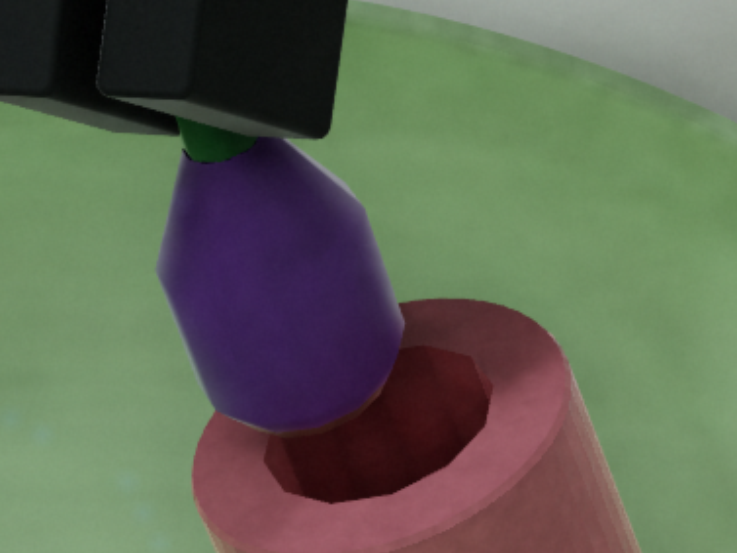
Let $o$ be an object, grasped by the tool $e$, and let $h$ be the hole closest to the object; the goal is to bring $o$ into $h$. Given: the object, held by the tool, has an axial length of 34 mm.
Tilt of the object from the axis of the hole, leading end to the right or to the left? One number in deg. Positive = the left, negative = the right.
+2
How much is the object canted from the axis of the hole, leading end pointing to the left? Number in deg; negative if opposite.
+2
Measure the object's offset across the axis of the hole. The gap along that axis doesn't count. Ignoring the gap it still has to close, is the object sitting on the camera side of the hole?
No
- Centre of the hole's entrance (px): [378, 423]
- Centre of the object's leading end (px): [315, 391]
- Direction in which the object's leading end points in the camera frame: [0.24, 0.77, 0.59]
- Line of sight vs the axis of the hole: 55 degrees
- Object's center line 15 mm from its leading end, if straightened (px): [248, 230]
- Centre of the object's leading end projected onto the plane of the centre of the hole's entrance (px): [328, 424]
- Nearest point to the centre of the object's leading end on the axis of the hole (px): [364, 390]
